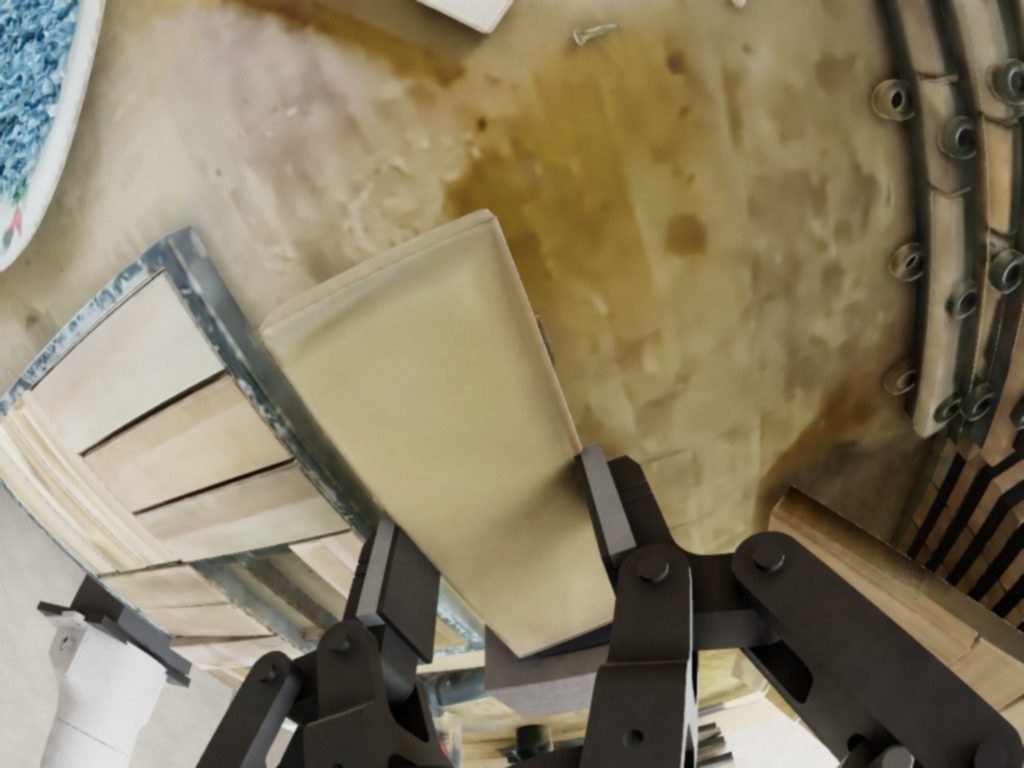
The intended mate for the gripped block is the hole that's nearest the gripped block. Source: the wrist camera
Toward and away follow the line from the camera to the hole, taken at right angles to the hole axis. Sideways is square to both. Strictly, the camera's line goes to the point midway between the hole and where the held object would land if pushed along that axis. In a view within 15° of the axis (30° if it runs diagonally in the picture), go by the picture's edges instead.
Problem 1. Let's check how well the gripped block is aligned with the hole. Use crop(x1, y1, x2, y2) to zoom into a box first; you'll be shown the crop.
crop(150, 168, 750, 768)
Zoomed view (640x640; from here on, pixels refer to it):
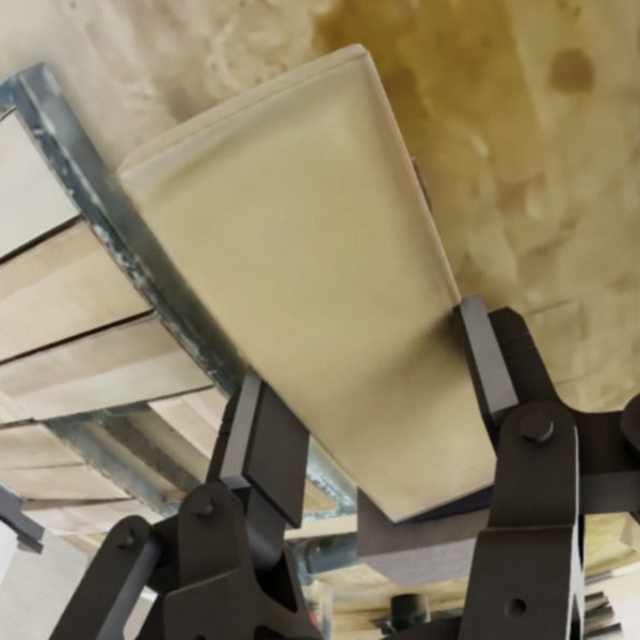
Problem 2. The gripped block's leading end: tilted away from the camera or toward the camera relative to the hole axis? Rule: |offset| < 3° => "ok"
ok
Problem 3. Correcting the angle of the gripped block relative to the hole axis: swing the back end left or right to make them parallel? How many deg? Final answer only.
1° left
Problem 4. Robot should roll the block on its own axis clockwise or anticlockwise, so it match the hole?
clockwise
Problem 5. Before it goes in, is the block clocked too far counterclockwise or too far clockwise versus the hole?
counterclockwise
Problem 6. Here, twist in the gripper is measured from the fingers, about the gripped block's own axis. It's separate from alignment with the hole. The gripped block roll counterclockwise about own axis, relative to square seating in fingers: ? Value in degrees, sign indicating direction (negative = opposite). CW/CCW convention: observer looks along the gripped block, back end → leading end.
8
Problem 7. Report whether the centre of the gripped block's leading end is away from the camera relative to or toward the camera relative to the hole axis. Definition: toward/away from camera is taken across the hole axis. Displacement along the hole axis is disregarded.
Away
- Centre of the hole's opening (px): [456, 495]
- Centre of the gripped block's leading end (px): [451, 486]
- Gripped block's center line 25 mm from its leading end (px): [432, 456]
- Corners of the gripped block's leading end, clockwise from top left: [385, 497], [507, 446], [519, 472], [393, 524]
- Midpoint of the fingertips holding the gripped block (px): [375, 371]
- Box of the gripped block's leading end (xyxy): [385, 446, 519, 524]
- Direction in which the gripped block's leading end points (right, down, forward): [0.33, 0.77, 0.54]
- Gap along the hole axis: 3.1 mm
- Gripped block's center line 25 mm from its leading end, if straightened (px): [431, 456]
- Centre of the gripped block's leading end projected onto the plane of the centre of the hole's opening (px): [453, 489]
